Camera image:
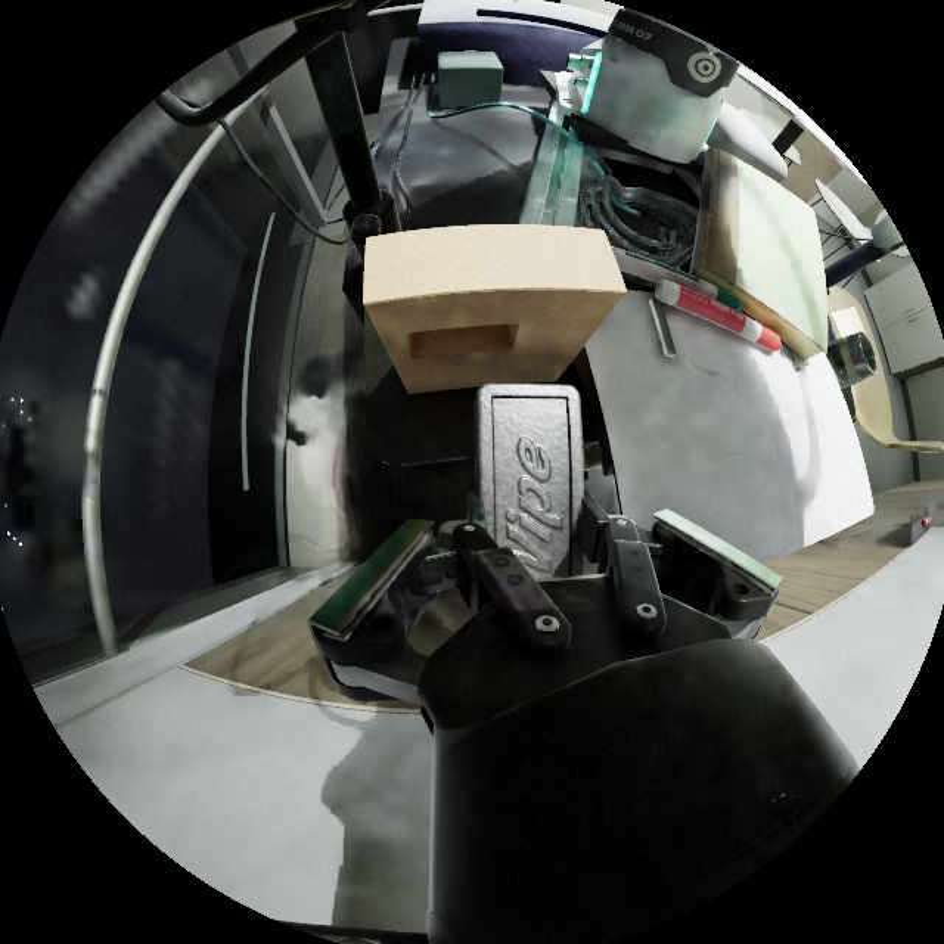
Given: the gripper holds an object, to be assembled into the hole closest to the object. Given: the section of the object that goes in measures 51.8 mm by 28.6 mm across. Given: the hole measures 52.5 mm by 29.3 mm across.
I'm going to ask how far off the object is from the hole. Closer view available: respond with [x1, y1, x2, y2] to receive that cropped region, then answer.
[310, 250, 680, 620]
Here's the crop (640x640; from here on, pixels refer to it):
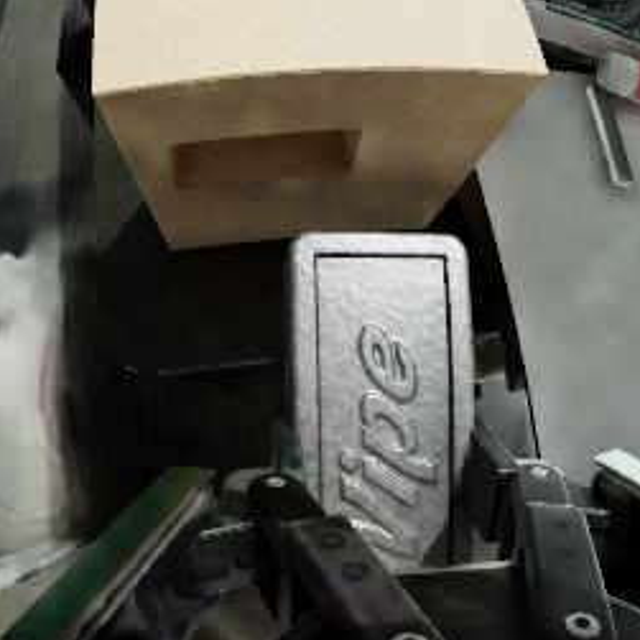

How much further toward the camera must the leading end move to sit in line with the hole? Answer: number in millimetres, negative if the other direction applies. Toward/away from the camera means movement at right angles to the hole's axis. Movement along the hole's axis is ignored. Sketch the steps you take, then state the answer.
Leading end at (370, 241), hole at (263, 159)
Gap along the axis ≈ 21.3 mm
Pushed straight in, it lands at (360, 176)
Its miss has a component of 29.1 px away from the camera
Scale that way ≈ 1.42 px/mm
Offset = 29.1 / 1.42 = 20.5 mm
Answer: 20.5

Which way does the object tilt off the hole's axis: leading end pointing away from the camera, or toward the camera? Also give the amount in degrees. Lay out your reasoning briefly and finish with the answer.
If it were straight, the object would be seen about 73° from end-on
It's seen about 74° from end-on
Its rear end leans 74 - 73 = 1° away from the camera, so its leading end points toward the camera
Answer: toward, 1°

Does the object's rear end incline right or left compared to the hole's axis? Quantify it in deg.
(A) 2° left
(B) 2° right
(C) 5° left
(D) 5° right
C

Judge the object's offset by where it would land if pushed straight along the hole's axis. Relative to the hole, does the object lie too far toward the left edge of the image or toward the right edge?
It lies too far toward the right edge.

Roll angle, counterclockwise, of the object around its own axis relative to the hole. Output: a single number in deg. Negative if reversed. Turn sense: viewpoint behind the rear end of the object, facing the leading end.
1
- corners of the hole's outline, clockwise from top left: (161, 145), (365, 128), (349, 174), (176, 190)
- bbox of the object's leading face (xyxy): [292, 226, 458, 254]
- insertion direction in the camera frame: [-0.11, -0.99, 0.07]
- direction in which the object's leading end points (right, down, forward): [-0.02, -1.00, 0.04]
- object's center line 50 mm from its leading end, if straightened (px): (392, 409)
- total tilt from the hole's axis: 5°
